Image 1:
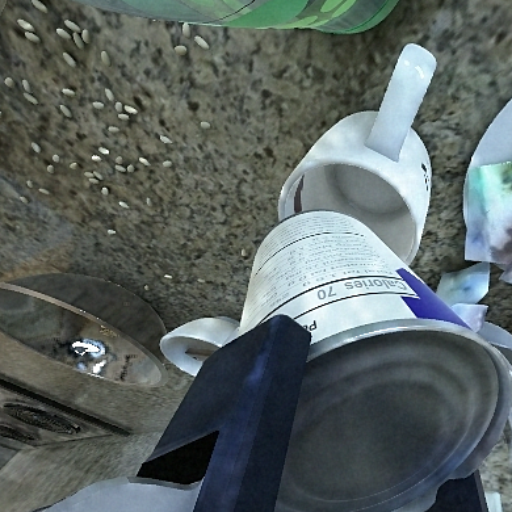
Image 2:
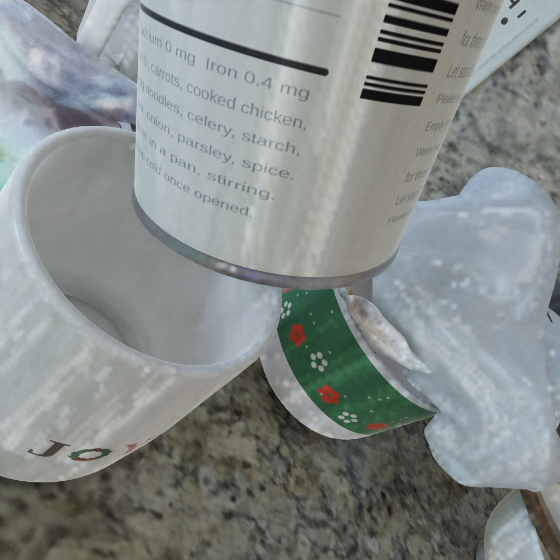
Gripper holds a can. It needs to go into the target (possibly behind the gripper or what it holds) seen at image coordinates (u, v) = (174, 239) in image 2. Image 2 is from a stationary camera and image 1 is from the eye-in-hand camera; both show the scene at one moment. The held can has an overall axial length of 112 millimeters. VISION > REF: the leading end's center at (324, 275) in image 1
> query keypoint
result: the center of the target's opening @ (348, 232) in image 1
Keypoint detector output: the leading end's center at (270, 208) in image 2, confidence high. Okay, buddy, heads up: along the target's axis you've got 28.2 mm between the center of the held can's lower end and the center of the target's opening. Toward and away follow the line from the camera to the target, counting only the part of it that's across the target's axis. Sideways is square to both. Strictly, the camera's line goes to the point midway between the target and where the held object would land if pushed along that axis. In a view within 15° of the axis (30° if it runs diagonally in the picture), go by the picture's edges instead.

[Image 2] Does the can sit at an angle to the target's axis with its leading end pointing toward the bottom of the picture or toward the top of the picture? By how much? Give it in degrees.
Down, 31 degrees
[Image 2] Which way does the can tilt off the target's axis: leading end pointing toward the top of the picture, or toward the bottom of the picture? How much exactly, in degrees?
Down, 31 degrees
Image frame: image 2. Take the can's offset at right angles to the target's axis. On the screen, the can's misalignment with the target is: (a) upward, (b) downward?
(b) downward
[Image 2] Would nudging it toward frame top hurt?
No
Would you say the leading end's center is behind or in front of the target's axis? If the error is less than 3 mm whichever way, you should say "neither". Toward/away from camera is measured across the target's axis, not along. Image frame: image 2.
Behind
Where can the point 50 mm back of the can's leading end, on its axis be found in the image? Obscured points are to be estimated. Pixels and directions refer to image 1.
(339, 321)
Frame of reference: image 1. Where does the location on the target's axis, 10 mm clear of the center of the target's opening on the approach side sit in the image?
(344, 241)
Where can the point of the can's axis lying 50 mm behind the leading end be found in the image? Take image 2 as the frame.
(315, 8)
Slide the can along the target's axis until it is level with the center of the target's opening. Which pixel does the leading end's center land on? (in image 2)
(213, 260)
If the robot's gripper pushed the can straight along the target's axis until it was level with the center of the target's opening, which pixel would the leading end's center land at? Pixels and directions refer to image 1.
(337, 247)
